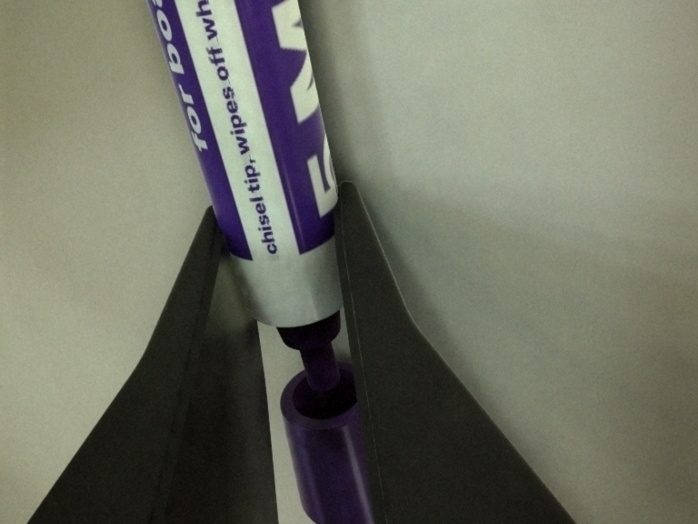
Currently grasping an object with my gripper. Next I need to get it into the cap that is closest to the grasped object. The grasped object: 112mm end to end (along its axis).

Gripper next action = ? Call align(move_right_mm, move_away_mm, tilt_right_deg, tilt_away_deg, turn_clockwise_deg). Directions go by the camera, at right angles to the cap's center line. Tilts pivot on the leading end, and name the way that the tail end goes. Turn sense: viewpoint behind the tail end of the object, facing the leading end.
align(-0.2, 0.0, 0, -1, 0)
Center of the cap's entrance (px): [326, 392]
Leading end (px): [326, 389]
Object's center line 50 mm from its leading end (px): [246, 89]
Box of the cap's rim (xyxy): [292, 368, 361, 419]
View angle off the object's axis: 48 degrees
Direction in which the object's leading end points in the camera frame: [0.18, 0.82, 0.54]
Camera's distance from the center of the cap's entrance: 12.0 cm
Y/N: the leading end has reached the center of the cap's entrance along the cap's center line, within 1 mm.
Yes
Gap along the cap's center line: 1 mm
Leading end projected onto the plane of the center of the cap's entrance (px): [327, 392]
